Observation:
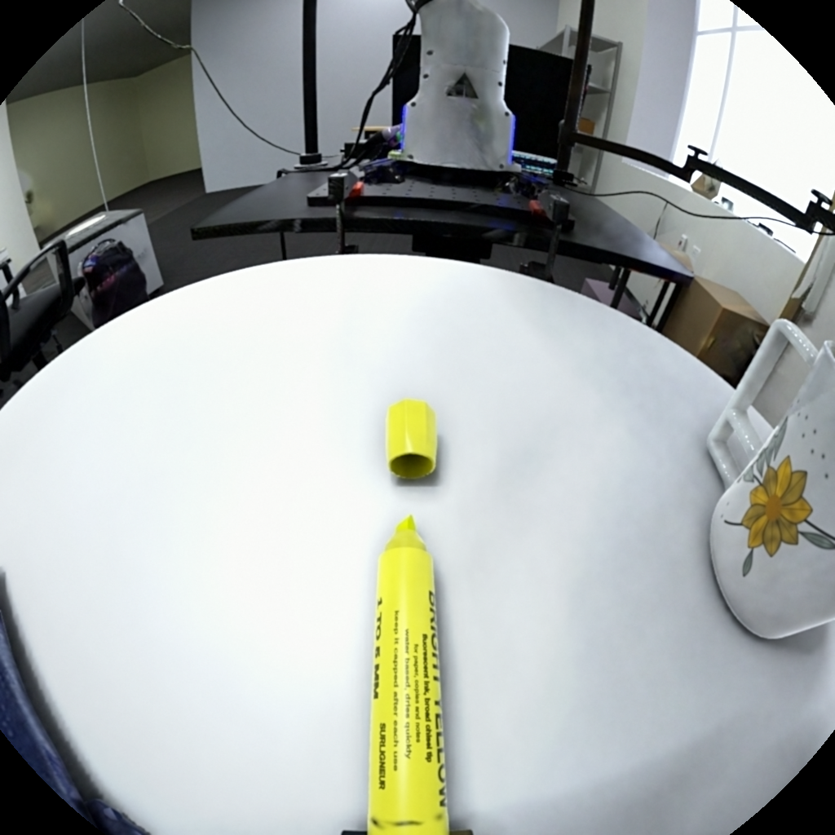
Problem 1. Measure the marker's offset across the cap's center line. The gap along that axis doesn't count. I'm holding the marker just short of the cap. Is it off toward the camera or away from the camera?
It's off away from the camera.
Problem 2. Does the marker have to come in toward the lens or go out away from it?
in
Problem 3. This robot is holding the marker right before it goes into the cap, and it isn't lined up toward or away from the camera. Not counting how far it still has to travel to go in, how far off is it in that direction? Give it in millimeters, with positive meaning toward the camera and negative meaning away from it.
-4.4 mm
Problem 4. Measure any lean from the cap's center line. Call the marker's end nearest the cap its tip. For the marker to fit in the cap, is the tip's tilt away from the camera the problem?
Yes
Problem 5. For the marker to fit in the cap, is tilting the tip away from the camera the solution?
No
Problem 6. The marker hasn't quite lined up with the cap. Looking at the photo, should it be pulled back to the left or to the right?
It should be pulled back to the right.
